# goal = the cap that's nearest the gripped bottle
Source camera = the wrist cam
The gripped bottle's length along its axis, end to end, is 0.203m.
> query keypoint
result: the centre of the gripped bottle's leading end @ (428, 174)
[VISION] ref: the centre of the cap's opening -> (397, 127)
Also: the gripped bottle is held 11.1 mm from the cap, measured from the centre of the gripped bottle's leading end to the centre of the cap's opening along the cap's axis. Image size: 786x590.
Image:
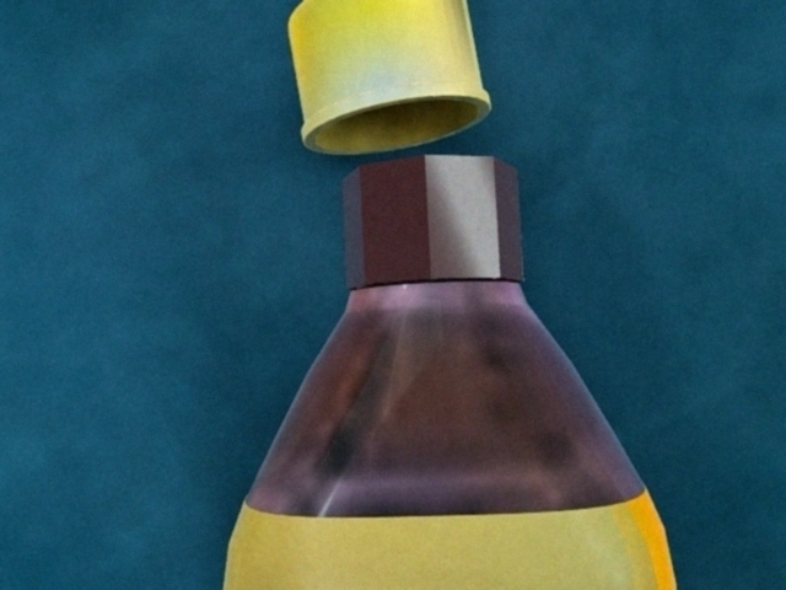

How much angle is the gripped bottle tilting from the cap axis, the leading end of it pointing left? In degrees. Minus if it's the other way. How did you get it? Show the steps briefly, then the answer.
Leading end at (428, 174)
50 mm back along its center line: (443, 498)
If it were straight, that would be at (487, 493)
The difference has a component of 44.0 px left
At about 6.56 px/mm, that's 44.0 / 6.56 = 6.7 mm
Its back end leans asin(6.7 / 50) = 8° that way, so its leading end points right
=> -8

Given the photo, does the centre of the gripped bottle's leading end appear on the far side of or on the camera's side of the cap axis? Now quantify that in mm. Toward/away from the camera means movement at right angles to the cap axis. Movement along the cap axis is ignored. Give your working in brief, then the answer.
Leading end at (428, 174), cap at (397, 127)
Gap along the axis ≈ 11.1 mm
Pushed straight in, it lands at (415, 104)
Its miss has a component of 19.1 px towards the camera
Scale that way ≈ 1.61 px/mm
Offset = 19.1 / 1.61 = 11.9 mm
=> Camera's side, 11.9 mm

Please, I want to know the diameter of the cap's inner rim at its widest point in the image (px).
166 px

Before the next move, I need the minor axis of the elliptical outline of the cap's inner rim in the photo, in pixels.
42 px

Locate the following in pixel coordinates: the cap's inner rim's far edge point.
(401, 146)

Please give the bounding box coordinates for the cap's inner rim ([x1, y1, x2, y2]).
[315, 99, 477, 151]

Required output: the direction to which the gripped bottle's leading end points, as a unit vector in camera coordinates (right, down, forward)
[-0.04, -1.00, 0.06]
